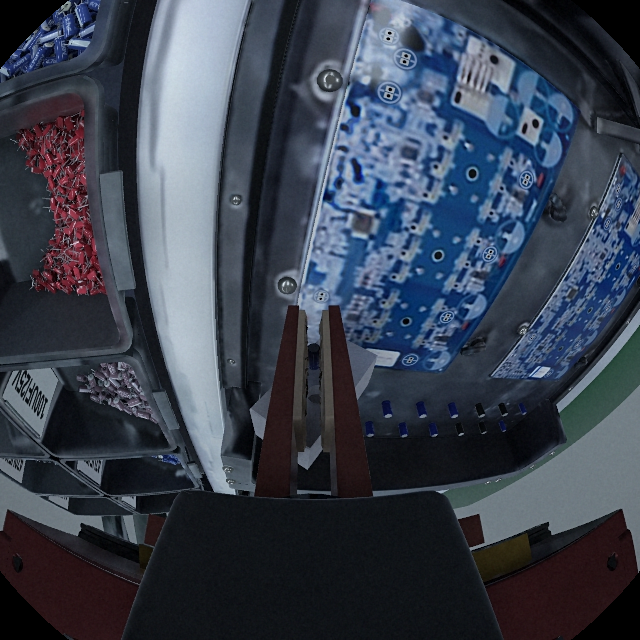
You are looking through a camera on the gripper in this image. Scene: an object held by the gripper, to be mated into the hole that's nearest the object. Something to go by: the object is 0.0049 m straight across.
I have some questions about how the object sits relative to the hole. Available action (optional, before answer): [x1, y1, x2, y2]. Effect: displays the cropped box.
[250, 330, 360, 440]
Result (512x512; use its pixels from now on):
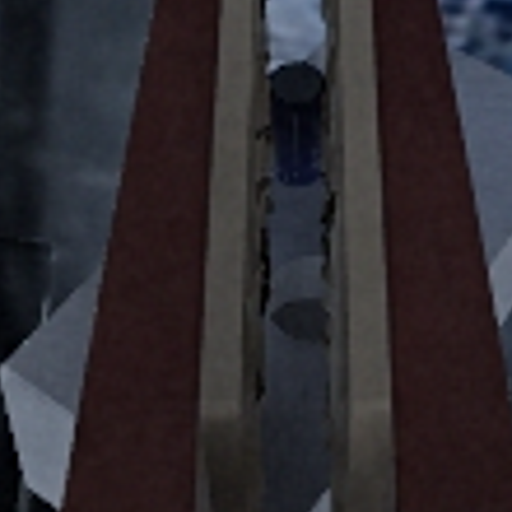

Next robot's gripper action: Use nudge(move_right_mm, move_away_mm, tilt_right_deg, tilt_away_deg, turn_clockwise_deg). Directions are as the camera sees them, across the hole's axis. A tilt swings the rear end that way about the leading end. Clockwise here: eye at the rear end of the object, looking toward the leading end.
nudge(2.7, -6.0, 4, 5, 0)
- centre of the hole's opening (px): (316, 298)
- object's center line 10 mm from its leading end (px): (296, 90)
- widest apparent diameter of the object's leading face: 61 px
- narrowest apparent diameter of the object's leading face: 50 px
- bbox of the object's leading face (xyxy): [267, 142, 328, 191]
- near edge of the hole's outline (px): (311, 342)
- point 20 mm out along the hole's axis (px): (336, 144)
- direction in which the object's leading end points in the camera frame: [0.00, 0.70, 0.71]
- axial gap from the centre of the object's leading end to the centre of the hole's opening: 9.9 mm
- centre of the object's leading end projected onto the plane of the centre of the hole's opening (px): (291, 238)
